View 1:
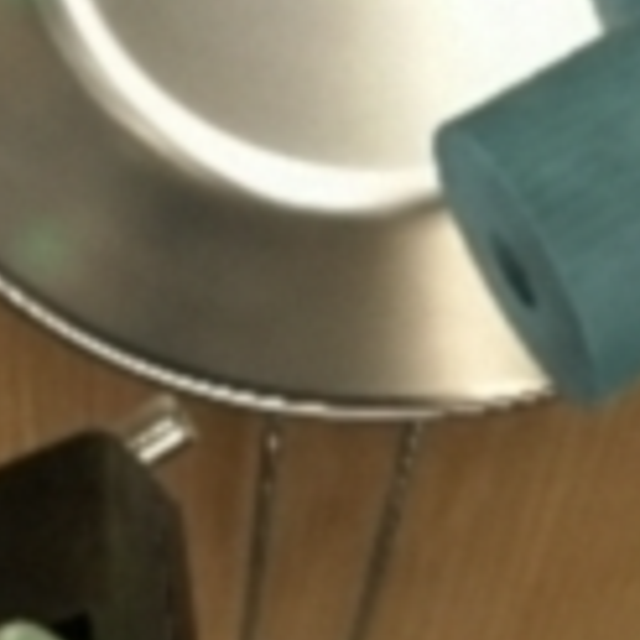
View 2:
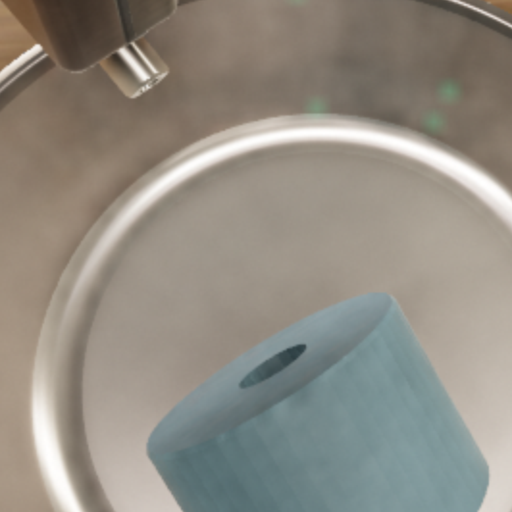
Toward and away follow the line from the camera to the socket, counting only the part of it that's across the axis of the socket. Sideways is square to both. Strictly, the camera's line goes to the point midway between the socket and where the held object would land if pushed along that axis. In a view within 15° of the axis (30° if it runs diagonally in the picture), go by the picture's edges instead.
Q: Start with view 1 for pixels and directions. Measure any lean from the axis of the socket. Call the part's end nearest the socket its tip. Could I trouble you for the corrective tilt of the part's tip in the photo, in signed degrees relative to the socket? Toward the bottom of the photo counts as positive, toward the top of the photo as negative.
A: +5°
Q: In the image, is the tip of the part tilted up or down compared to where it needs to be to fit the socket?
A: up
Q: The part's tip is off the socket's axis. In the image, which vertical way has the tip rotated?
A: Up
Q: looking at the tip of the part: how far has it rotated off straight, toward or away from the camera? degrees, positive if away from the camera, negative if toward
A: -8°
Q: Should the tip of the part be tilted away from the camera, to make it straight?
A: Yes
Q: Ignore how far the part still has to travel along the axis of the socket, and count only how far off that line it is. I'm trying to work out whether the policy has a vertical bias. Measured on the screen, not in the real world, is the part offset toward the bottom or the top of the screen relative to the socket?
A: Top
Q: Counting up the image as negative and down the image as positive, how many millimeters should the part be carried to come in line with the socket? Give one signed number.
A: +2.7 mm
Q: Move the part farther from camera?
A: Yes
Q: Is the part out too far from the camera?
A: No
